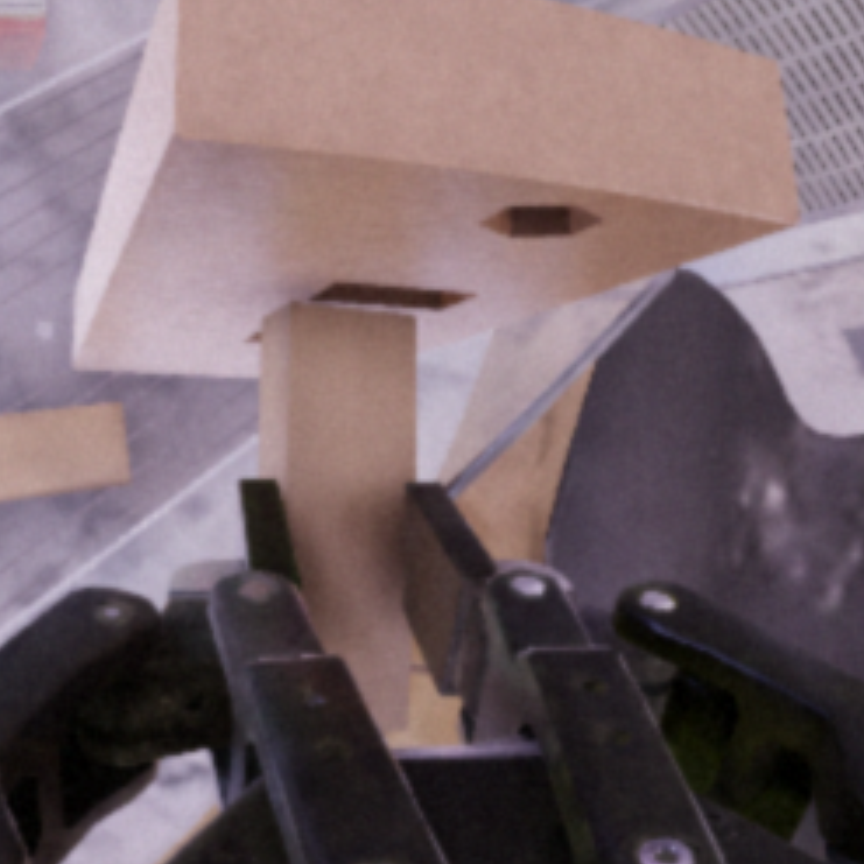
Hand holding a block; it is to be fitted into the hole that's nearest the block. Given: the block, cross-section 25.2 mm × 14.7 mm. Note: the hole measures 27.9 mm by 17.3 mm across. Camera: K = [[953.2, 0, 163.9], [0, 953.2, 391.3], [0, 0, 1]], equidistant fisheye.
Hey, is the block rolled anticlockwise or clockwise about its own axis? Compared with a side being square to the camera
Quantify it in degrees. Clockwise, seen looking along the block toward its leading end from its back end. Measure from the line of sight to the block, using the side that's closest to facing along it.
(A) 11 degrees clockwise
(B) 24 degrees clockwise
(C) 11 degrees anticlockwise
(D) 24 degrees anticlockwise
B
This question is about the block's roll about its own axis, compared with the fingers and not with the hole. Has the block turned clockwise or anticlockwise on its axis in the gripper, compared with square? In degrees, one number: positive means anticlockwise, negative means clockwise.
-14
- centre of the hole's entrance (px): (392, 296)
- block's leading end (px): (337, 315)
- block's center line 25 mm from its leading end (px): (336, 451)
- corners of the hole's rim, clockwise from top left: (307, 300), (336, 281), (480, 294), (441, 310)
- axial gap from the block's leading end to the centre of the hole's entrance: 3.6 mm
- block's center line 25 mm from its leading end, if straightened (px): (336, 451)
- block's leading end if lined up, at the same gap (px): (392, 316)
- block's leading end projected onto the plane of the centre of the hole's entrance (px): (337, 296)
